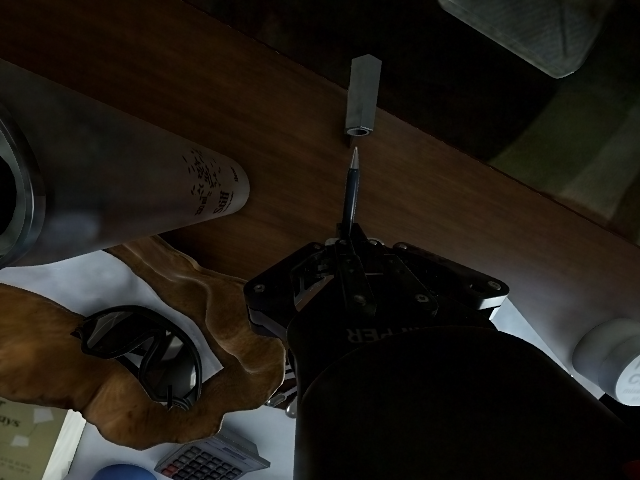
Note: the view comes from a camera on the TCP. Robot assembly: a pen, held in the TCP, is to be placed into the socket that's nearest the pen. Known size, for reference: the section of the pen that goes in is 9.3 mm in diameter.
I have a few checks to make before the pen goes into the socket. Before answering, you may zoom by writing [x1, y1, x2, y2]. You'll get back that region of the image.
[310, 120, 410, 220]
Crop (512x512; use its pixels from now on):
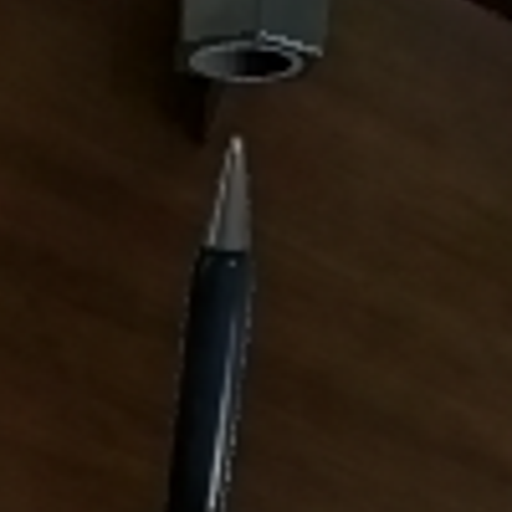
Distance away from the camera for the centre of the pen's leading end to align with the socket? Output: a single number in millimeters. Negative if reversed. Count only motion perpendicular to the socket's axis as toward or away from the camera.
2
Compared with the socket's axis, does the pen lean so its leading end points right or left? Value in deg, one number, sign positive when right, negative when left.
0
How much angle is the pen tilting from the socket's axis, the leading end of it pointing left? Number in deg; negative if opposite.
0
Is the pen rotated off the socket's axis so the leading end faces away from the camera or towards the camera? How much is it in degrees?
towards, 14°
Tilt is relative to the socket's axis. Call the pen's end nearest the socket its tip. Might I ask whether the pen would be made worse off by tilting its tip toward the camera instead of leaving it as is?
Yes
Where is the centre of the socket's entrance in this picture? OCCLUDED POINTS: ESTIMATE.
(245, 63)
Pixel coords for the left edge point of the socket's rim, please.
(199, 61)
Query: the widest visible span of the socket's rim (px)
93 px
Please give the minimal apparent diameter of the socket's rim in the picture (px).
30 px
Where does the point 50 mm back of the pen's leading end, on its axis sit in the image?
(200, 469)
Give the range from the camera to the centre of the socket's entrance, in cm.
15.7 cm
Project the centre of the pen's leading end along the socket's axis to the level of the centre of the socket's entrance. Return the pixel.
(245, 59)
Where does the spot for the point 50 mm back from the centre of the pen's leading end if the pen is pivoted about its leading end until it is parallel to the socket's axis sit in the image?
(198, 486)
